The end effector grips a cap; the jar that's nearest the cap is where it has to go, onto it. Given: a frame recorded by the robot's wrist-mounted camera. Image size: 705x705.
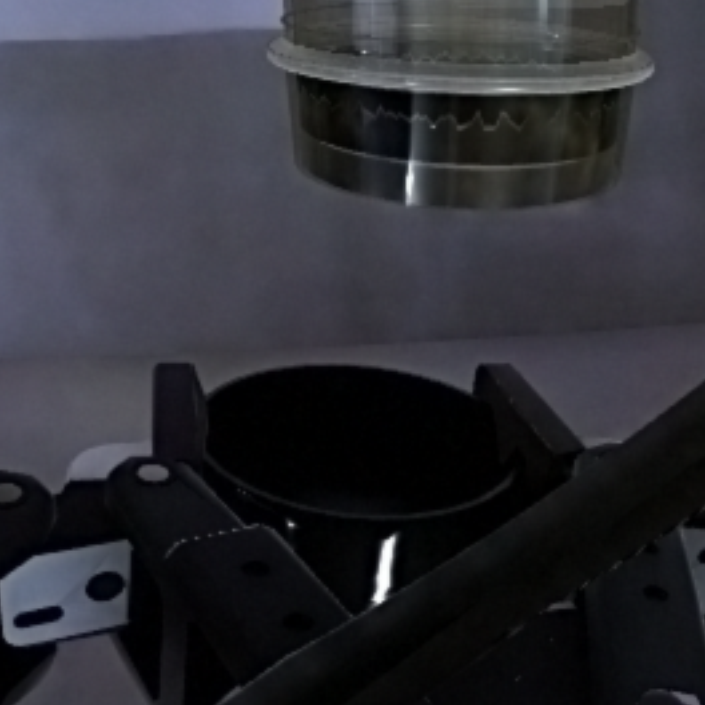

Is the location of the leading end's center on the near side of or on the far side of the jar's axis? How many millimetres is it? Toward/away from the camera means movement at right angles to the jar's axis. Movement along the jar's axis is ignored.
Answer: near side, 6 mm
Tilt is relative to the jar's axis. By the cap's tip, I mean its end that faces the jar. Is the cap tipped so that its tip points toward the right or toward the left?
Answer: Its tip points toward the right.
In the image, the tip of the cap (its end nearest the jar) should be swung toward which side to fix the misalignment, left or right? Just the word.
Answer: left
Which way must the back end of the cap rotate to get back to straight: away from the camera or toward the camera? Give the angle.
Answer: Away from the camera, 4.7°
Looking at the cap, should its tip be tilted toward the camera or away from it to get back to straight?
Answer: toward
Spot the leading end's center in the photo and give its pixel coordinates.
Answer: (358, 429)
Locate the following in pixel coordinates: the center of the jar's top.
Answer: (457, 160)
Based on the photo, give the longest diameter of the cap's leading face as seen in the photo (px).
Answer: 342 px
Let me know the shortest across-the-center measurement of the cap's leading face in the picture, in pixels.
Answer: 156 px
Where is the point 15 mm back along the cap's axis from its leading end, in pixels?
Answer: (348, 509)
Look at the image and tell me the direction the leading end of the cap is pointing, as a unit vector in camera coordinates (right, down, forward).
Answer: [0.02, -0.96, -0.28]
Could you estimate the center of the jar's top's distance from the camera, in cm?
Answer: 14.1 cm
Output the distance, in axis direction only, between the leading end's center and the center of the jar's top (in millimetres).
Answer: 43 mm
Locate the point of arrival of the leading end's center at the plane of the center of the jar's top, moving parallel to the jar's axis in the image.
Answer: (367, 168)
